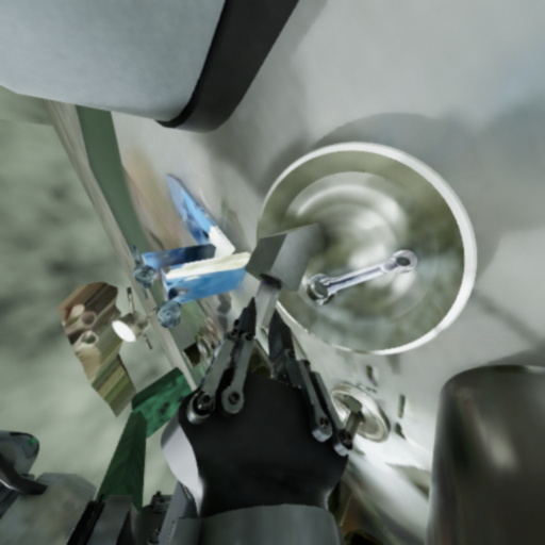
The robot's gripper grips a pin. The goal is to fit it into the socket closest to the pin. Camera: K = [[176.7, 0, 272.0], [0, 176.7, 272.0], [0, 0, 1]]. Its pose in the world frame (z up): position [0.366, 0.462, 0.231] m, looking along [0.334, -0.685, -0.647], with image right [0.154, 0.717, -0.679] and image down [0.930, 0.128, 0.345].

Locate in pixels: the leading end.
(271, 283)

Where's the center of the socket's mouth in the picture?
(270, 279)

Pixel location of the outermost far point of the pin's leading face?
(270, 286)

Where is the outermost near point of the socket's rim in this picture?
(271, 276)

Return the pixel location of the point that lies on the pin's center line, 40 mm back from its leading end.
(258, 318)

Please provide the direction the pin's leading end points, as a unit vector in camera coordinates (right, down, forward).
[0.33, -0.87, 0.36]

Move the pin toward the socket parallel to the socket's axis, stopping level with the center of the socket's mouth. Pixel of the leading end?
(272, 280)

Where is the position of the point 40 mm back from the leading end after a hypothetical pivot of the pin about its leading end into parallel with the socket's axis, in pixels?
(256, 317)

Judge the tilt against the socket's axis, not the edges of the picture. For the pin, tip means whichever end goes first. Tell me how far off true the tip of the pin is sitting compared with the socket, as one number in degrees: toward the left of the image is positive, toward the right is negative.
4°

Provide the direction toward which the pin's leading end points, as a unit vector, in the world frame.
[-0.64, -0.13, -0.76]

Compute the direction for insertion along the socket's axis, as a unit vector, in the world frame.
[-0.63, -0.04, -0.77]

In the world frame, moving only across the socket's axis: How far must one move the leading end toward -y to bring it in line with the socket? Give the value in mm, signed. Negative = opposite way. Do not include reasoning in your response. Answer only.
3
